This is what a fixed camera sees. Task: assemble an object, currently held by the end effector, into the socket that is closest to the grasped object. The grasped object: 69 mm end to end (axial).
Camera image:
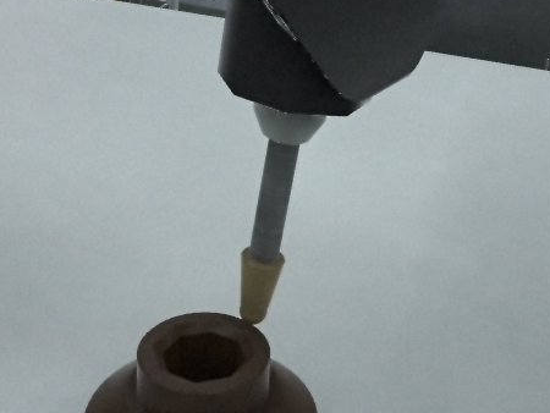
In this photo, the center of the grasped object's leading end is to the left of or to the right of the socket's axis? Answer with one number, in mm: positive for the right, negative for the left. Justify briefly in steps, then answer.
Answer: Leading end at (251, 321), socket at (204, 349)
Gap along the axis ≈ 1.5 mm
Pushed straight in, it lands at (251, 329)
Its miss has a component of 45.5 px to the right
Scale that way ≈ 5.93 px/mm
Offset = 45.5 / 5.93 = 7.7 mm
Answer: +7.7
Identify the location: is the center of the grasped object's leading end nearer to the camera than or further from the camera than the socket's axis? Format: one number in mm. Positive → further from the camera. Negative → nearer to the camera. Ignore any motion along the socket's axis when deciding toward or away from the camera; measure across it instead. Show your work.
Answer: Leading end at (251, 321), socket at (204, 349)
Gap along the axis ≈ 1.5 mm
Pushed straight in, it lands at (251, 329)
Its miss has a component of 21.1 px further from the camera
Scale that way ≈ 3.58 px/mm
Offset = 21.1 / 3.58 = 5.9 mm
Answer: +5.9
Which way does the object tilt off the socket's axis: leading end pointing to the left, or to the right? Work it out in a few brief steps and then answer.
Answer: Leading end at (251, 321)
30 mm back along its center line: (279, 166)
If it were straight, that would be at (259, 165)
The difference has a component of 20.5 px to the right
At about 6.32 px/mm, that's 20.5 / 6.32 = 3.2 mm
Its rear end leans asin(3.2 / 30) = 6° that way, so its leading end points to the left
Answer: Left
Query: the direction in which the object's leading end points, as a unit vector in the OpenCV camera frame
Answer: [-0.19, 0.89, 0.40]
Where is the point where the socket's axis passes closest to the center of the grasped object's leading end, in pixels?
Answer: (204, 342)
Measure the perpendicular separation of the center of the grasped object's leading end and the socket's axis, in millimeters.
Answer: 9.7
